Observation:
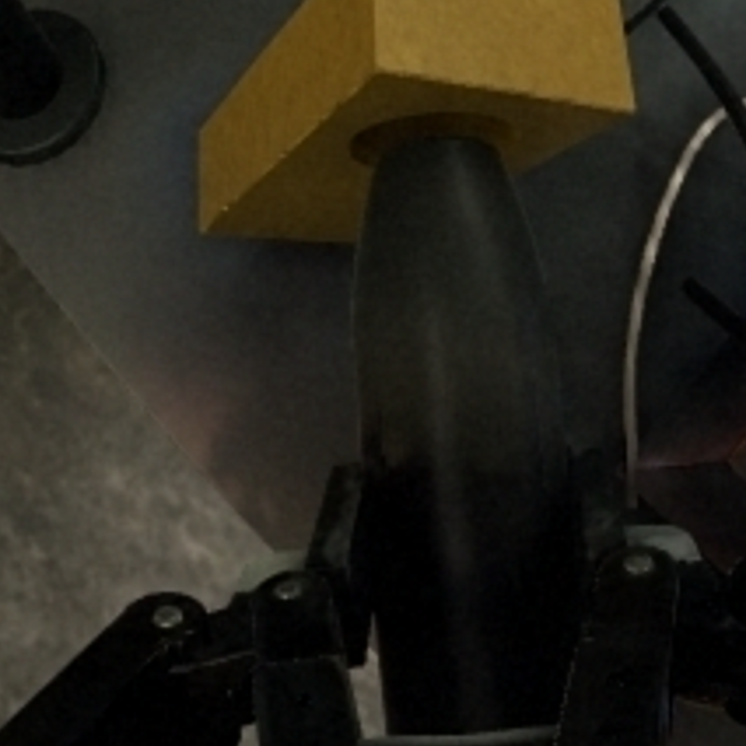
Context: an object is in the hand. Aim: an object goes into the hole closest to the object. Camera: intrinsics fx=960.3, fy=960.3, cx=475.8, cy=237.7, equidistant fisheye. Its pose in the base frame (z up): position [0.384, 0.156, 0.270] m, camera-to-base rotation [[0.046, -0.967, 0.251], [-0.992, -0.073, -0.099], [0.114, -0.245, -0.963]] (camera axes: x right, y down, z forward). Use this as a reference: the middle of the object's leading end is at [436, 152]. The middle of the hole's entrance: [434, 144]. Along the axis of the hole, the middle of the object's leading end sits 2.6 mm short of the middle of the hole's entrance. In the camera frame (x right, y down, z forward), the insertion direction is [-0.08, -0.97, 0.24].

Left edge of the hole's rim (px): [346, 151]
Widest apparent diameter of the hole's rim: 174 px
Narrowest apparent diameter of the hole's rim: 58 px
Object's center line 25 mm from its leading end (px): [447, 275]
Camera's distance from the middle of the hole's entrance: 19.6 cm
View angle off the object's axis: 72°
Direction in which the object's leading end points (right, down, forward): [-0.09, -0.97, 0.22]
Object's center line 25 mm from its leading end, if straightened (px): [445, 274]
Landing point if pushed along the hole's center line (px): [435, 140]

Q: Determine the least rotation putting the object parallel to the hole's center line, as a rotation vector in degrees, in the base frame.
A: [0, 1, -1]

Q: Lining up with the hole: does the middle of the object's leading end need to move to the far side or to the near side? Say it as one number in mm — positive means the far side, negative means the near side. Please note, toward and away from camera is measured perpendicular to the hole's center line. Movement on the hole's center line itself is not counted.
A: 2

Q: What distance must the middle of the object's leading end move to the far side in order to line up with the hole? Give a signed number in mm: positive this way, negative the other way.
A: 2

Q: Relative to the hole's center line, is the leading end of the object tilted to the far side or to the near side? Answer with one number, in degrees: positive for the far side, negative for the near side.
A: -1

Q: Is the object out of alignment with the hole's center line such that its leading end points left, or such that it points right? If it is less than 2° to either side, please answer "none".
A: none

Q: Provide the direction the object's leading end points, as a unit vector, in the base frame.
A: [0.99, 0.14, 0.01]
